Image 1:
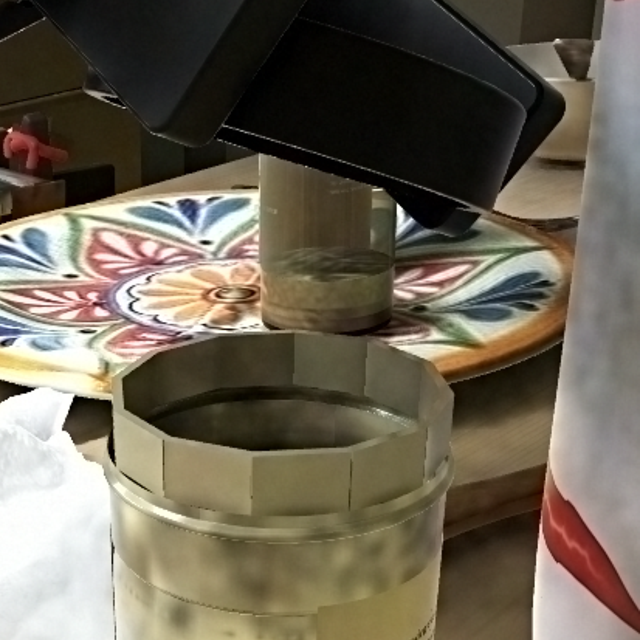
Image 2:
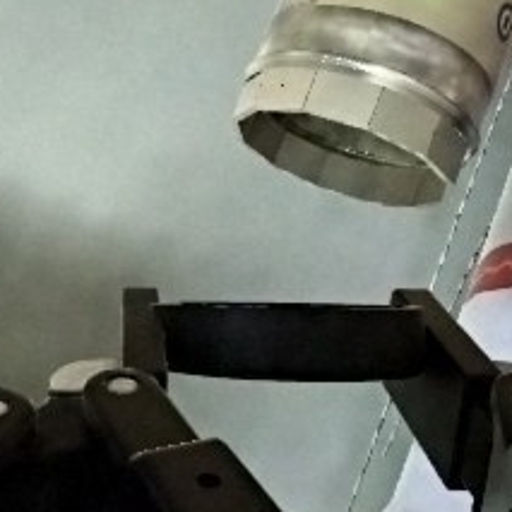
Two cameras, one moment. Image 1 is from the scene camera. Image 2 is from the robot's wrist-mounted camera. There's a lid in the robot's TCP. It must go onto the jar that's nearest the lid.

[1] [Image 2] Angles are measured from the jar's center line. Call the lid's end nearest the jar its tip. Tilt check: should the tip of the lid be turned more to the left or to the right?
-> right

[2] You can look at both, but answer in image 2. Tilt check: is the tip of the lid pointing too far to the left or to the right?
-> left

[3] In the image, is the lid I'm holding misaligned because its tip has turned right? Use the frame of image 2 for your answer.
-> No

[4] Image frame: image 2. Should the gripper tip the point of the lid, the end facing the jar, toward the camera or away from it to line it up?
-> Away from it

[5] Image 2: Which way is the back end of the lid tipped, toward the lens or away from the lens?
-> Away from the lens

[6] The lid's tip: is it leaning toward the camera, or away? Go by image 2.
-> toward
